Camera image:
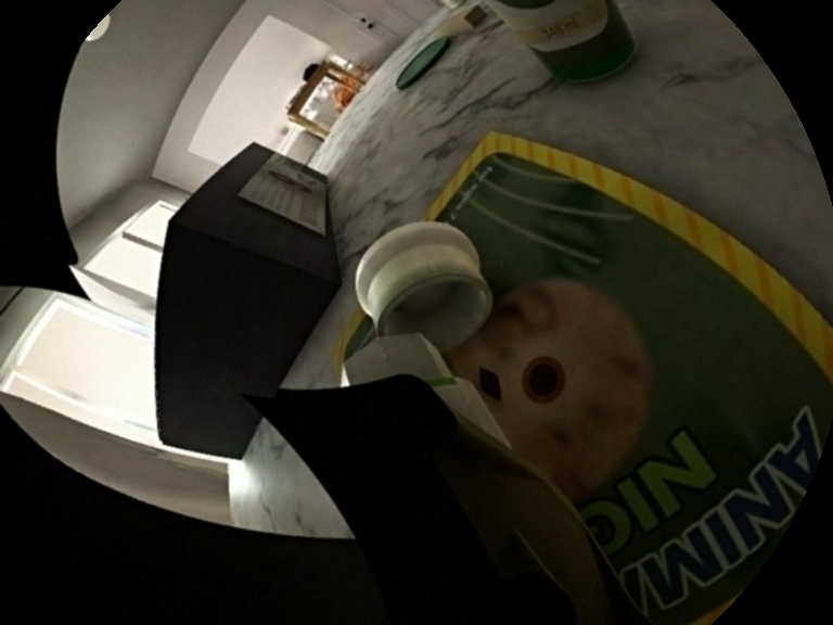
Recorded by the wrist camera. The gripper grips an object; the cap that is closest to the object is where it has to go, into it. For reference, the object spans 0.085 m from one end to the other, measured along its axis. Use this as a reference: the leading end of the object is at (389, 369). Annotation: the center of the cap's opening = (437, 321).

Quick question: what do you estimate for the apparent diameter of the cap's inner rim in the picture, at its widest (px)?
108 px

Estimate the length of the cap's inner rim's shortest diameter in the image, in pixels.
65 px

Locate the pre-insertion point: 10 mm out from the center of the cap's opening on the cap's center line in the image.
(451, 355)

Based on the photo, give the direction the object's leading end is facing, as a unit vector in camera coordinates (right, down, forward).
[-0.38, -0.65, 0.66]

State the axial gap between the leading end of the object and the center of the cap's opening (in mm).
7 mm

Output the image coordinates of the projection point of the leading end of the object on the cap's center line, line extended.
(446, 343)

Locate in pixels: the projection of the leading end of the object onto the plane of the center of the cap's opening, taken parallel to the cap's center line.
(383, 345)

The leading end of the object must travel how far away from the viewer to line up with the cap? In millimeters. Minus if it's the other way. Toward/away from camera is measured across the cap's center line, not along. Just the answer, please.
-2

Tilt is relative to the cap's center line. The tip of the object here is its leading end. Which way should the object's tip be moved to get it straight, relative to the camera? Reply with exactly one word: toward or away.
toward

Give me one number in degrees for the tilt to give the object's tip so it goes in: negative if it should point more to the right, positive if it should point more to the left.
-7°

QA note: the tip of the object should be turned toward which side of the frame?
Right
